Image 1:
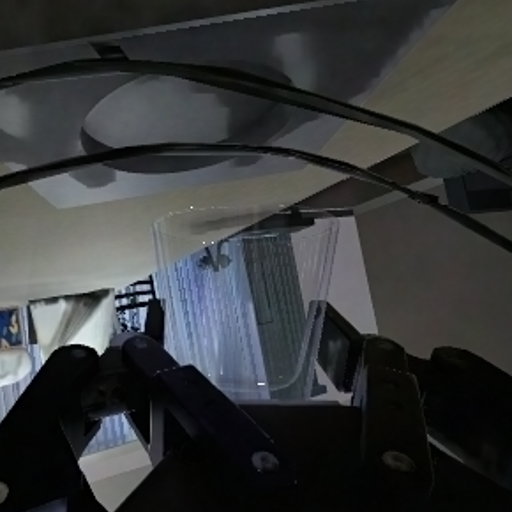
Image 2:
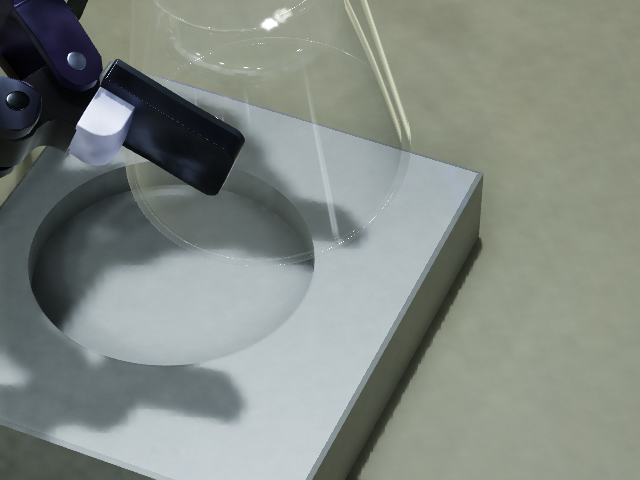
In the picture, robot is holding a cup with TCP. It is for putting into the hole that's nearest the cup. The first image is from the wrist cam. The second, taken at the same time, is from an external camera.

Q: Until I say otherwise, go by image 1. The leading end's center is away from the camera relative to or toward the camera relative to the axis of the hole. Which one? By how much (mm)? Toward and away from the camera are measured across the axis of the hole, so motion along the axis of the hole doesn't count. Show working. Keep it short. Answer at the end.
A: Image 1: leading end at (241,227), hole at (188,132)
Image 2: leading end at (268,148), hole at (171,258)
Let g be the gap along the axis, d the offset away from image 1's camera, and s the offset to the right in image 1
s ≈ 13.7 mm
In image 1 it looks 41.0 mm out along the axis: 0.9 g + 0.43 d - 0.02 s = 41.0
In image 2 it looks 27.2 mm across the axis (right is positive): 0.95 d + 0.33 s = 27.2
Solving: g = 34.5 mm, d = 23.9 mm
=> Away, 23.9 mm
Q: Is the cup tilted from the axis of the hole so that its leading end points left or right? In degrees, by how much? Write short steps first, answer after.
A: Leading end at (241,227)
50 mm back along its center line: (239,347)
If it were straight, that would be at (262,346)
The difference has a component of 22.9 px left
At about 2.47 px/mm, that's 22.9 / 2.47 = 9.3 mm
Its back end leans asin(9.3 / 50) = 11° that way, so its leading end points right
=> Right, 11°
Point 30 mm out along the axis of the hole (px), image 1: (202,210)
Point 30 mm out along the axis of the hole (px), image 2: (167,179)
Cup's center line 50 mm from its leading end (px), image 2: (250,28)
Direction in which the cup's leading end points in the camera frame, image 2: [0.07, 0.57, 0.82]
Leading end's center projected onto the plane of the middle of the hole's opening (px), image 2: (269,239)
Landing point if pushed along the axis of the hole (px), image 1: (227,149)
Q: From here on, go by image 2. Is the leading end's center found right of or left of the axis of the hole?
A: Right
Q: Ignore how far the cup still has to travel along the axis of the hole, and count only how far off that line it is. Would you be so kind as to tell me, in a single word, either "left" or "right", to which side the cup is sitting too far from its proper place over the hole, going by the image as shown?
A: right
